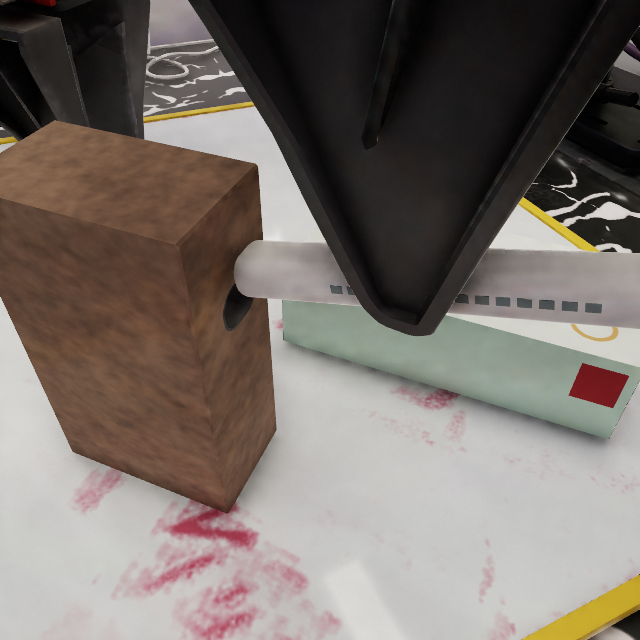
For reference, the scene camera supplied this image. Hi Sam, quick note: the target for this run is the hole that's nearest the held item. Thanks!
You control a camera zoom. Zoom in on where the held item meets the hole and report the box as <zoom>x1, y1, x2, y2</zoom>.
<zoom>160, 130, 380, 350</zoom>
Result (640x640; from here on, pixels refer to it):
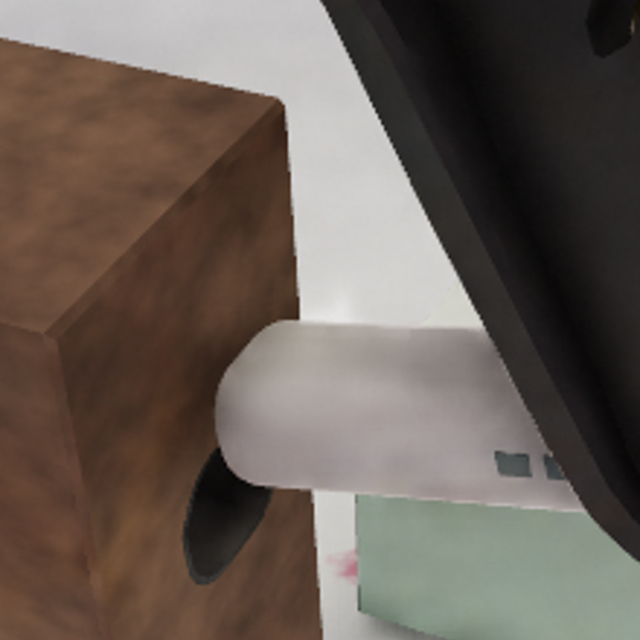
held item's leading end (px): [255, 401]
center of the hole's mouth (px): [233, 494]
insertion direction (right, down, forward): [-0.92, -0.26, 0.28]
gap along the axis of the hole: 0.25 cm
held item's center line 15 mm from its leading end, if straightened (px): [441, 451]
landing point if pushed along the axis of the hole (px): [226, 393]
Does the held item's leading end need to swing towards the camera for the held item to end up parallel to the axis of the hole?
yes
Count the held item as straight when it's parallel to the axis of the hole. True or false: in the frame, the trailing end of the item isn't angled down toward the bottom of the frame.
True
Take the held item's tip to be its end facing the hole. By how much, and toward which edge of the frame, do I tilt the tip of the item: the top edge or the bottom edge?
10° toward the top edge
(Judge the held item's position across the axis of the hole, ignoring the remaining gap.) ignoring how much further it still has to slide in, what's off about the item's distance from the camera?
it's too close
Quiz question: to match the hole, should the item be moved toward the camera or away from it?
Away from it
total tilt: 14°
